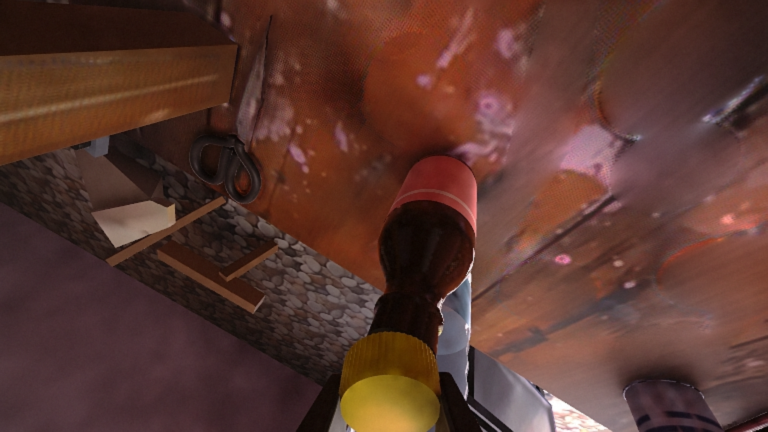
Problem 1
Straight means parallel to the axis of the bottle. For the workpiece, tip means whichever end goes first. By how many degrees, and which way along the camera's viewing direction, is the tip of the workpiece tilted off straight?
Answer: 13.6° away from the camera
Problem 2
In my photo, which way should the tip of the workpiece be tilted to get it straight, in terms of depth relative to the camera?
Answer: Toward the camera
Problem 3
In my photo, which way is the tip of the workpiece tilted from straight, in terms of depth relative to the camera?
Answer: Away from the camera
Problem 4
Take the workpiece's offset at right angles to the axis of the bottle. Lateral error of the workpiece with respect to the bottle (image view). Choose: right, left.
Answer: Left
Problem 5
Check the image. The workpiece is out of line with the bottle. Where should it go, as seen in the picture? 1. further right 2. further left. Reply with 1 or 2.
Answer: 1
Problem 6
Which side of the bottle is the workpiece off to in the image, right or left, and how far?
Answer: Left, 2 mm
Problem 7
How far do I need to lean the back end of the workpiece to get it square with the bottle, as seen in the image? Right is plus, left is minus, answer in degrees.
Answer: -12.7°
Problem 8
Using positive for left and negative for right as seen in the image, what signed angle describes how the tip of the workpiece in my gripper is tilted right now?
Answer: 12.7°
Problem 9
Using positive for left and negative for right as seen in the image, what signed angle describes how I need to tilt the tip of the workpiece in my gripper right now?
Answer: -12.7°
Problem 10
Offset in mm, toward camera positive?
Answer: -2 mm
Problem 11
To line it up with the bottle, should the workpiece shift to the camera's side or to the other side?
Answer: the camera's side
